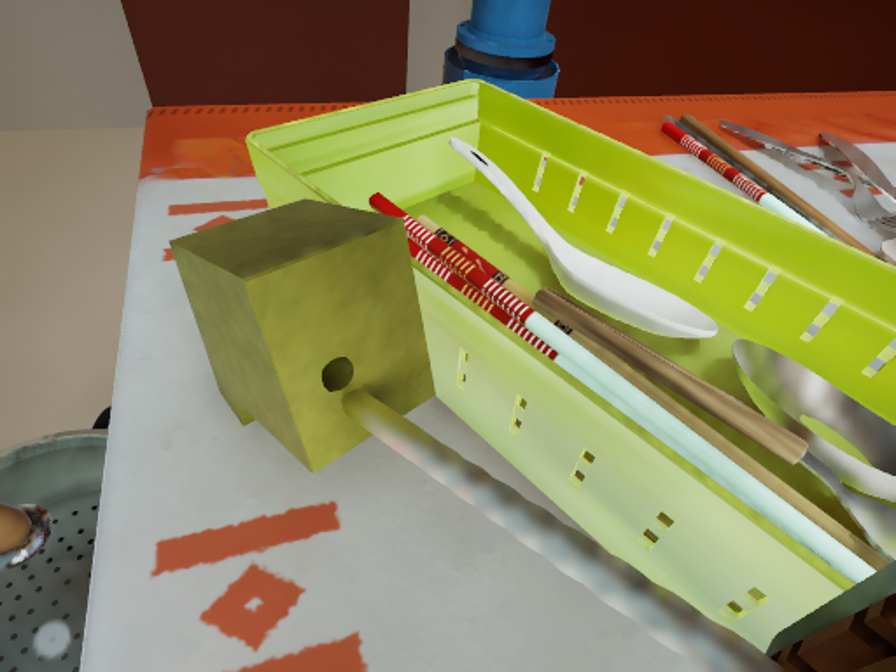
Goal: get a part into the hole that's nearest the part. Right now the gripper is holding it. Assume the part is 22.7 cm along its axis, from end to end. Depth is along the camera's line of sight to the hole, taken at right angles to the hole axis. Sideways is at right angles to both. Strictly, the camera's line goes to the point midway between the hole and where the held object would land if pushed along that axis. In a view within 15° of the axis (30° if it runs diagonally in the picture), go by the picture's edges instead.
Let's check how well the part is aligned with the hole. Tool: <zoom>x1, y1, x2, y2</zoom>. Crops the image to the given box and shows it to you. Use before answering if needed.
<zoom>260, 330, 440, 510</zoom>
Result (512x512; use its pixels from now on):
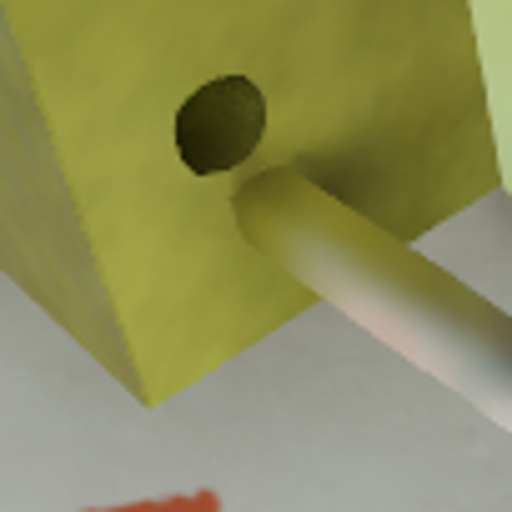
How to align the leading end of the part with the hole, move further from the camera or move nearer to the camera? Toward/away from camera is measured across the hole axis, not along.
nearer
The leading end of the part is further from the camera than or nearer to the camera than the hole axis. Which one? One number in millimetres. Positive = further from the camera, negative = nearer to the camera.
5.8
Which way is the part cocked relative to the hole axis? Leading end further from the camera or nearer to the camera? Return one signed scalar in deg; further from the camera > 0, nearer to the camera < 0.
-0.5
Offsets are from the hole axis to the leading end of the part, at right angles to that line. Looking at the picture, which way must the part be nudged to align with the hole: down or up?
Up
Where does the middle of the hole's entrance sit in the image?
(220, 125)
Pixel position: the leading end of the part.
(260, 200)
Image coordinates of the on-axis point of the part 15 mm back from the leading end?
(383, 285)
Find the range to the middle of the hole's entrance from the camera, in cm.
10.7 cm
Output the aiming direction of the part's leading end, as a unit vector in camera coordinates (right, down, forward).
[-0.67, -0.29, 0.69]
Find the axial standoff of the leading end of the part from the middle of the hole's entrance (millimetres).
1.4 mm
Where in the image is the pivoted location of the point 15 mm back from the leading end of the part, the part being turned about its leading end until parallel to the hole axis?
(383, 283)
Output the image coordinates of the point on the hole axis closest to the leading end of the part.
(230, 131)
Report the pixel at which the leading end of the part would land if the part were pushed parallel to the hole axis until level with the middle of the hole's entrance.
(250, 193)
